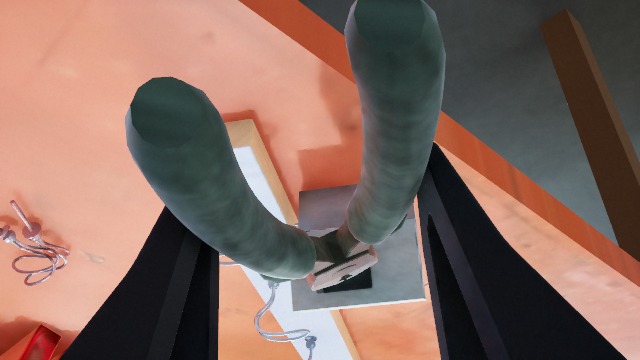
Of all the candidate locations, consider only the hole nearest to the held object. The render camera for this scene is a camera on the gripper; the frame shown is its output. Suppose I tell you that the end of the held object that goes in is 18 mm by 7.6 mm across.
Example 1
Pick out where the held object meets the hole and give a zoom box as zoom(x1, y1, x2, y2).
zoom(250, 220, 380, 350)
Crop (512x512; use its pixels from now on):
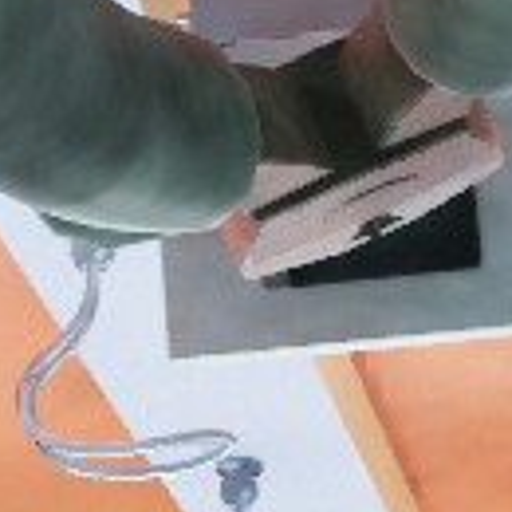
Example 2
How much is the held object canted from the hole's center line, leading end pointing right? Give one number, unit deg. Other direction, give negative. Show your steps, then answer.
Leading end at [367, 216]
50 mm back along its center line: [340, 124]
If it were straight, that would be at [266, 169]
The difference has a component of 72.9 px right
At about 12.49 px/mm, that's 72.9 / 12.49 = 5.8 mm
Its back end leans asin(5.8 / 50) = 7° that way, so its leading end points left
Answer: -7
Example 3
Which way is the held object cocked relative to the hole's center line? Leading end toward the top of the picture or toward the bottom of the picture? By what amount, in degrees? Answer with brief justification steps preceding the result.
Leading end at [367, 216]
50 mm back along its center line: [340, 124]
If it were straight, that would be at [266, 169]
The difference has a component of 43.4 px toward the top of the picture
At about 12.75 px/mm, that's 43.4 / 12.75 = 3.4 mm
Its back end leans asin(3.4 / 50) = 4° that way, so its leading end points toward the bottom of the picture
Answer: 4° down
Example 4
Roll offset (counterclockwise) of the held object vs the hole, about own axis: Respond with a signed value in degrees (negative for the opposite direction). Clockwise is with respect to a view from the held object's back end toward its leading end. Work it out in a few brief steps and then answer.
Across its leading end, its midline runs from [325, 234] to [408, 197]
Matched to the hole, that would run from [322, 220] to [411, 212]
So it's rolled about 19° counterclockwise
Answer: 19
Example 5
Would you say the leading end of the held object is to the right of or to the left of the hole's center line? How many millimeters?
0.4 mm right
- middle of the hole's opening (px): [365, 219]
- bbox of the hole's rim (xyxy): [250, 146, 483, 291]
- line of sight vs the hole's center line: 10°
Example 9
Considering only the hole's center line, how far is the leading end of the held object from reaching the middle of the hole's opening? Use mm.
Can't tell exactly when looking along the axis: roughly 0 to 20 mm. A side view would settle it.
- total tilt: 8°
